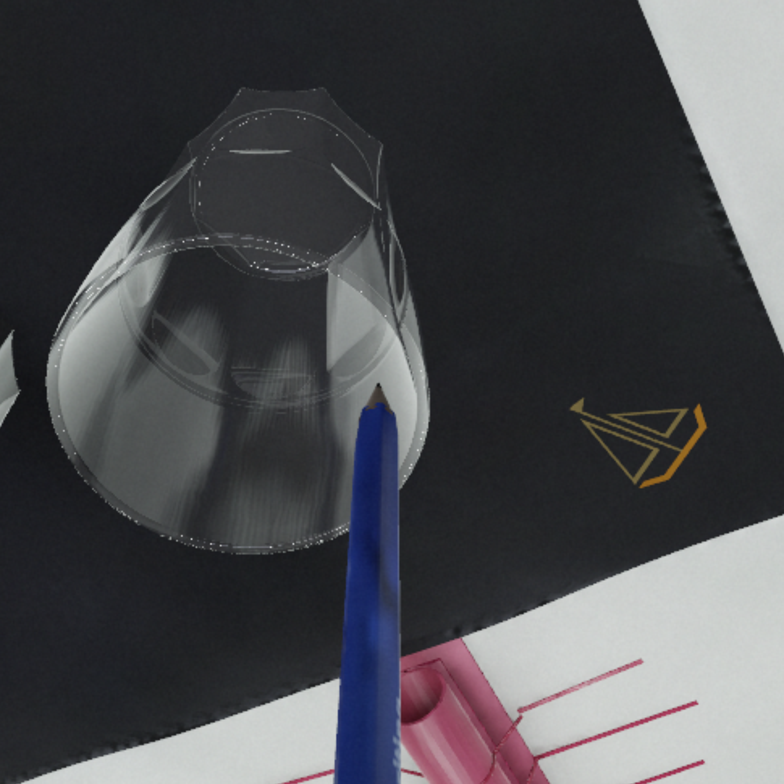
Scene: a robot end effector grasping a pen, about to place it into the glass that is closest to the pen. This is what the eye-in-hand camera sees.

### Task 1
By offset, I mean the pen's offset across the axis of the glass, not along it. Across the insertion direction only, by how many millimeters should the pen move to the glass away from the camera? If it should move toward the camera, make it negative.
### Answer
+12.1 mm
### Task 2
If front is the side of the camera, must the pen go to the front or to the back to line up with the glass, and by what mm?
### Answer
To the back, 12.1 mm.
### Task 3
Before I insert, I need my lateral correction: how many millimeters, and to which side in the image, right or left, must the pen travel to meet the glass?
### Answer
27.4 mm, left
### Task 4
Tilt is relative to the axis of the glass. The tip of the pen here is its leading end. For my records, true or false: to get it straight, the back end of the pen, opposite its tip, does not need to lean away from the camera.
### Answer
False
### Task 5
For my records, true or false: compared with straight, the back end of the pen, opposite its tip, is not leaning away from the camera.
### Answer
True
